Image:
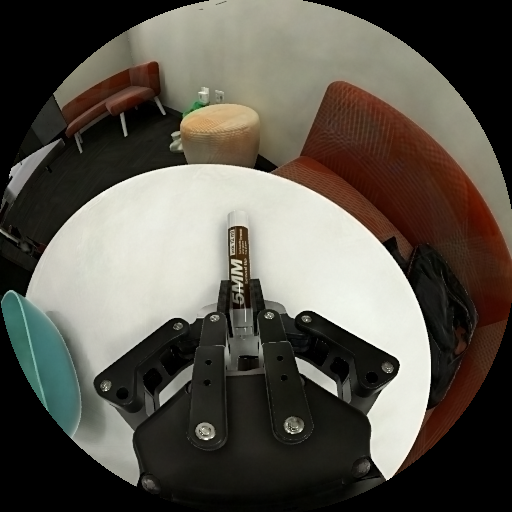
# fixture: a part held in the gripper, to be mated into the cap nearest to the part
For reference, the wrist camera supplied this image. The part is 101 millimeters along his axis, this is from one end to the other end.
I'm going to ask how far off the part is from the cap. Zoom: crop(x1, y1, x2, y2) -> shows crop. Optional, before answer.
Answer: crop(190, 270, 290, 370)
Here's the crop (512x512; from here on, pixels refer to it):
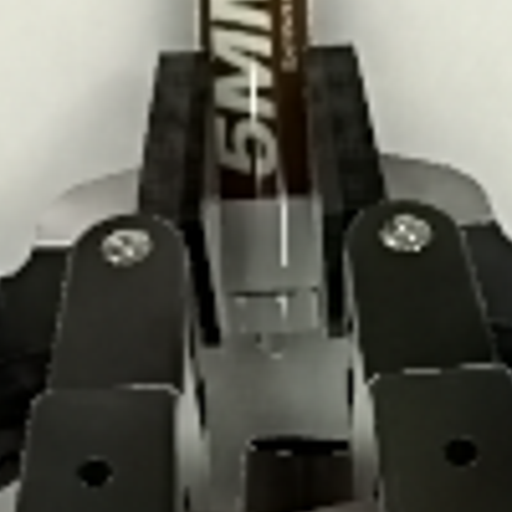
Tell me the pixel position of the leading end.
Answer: [273, 355]
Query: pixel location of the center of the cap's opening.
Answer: [301, 445]
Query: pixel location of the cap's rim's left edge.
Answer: [249, 443]
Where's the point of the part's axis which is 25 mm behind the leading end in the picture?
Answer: [262, 184]
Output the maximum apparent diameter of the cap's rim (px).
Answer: 104
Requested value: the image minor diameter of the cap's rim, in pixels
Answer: 17
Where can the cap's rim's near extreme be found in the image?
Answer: [302, 454]
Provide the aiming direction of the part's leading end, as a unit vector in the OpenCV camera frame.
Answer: [0.07, 0.94, -0.33]
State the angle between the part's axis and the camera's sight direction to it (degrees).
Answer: 83
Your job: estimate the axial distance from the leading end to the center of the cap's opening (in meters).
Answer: 0.013
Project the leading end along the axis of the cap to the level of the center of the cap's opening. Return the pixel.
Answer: [271, 441]
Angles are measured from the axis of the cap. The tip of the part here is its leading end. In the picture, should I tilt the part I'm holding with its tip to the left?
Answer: Yes
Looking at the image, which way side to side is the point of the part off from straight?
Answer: Right
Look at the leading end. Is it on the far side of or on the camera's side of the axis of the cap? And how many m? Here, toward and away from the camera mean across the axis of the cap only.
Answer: Unclear from this view: probably between 0.013 m to the camera's side and 0.005 m to the far side. I'd look again from closer, or from another side.
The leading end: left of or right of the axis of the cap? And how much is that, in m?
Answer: 0.004 m left
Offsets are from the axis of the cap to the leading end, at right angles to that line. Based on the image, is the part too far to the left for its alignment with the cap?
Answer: Yes
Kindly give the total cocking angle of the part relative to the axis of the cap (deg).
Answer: 7
